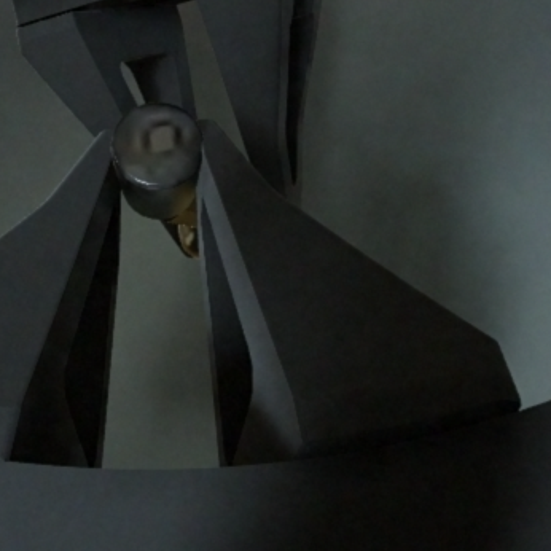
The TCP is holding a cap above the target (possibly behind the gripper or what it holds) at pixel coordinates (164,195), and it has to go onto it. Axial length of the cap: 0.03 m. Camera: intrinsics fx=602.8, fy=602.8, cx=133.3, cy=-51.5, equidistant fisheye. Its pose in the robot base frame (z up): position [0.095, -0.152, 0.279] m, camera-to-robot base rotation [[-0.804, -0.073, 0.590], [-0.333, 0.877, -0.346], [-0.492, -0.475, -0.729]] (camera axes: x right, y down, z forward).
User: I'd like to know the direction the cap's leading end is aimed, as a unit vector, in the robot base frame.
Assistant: [0.40, 0.22, -0.89]
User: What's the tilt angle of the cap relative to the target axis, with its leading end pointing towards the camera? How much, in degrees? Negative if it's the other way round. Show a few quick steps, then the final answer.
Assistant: Leading end at [159, 184]
20 mm back along its center line: [158, 159]
If it were straight, that would be at [109, 167]
The difference has a component of 37.4 px nearer to the camera
At about 4.68 px/mm, that's 37.4 / 4.68 = 8.0 mm
Its back end leans asin(8.0 / 20) = 24° that way, so its leading end points further from the camera
=> -24
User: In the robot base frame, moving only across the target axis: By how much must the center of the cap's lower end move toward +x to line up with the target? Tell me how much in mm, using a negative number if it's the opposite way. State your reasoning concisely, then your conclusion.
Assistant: Move toward the bottom of the picture ≈ 1.9 mm, along [-0.02, 1.00, 0.00]
Move further from the camera ≈ 0.4 mm, along [1.00, 0.02, 0.00]
x: 1.9 × -0.02 + 0.4 × 1.0 = 0.4 mm
=> 0.4
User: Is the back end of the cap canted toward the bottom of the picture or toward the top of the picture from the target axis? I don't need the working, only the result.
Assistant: Up
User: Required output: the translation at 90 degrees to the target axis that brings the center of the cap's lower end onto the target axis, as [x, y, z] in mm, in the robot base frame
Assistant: [0.4, 1.9, 0.0]
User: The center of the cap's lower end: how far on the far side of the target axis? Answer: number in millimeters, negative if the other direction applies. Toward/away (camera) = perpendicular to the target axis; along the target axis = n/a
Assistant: -0.4
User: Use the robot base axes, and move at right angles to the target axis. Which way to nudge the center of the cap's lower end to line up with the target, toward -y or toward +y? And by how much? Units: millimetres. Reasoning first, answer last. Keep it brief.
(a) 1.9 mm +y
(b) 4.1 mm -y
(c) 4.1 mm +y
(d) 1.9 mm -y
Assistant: Move toward the bottom of the picture ≈ 1.9 mm, along [-0.02, 1.00, 0.00]
Move further from the camera ≈ 0.4 mm, along [1.00, 0.02, 0.00]
y: 1.9 × 1.0 + 0.4 × 0.02 = 1.9 mm
=> a
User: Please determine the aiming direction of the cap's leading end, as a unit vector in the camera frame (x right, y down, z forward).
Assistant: [0.05, 0.59, 0.81]
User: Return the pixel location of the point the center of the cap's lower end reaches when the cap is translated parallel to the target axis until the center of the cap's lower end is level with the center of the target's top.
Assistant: [169, 187]
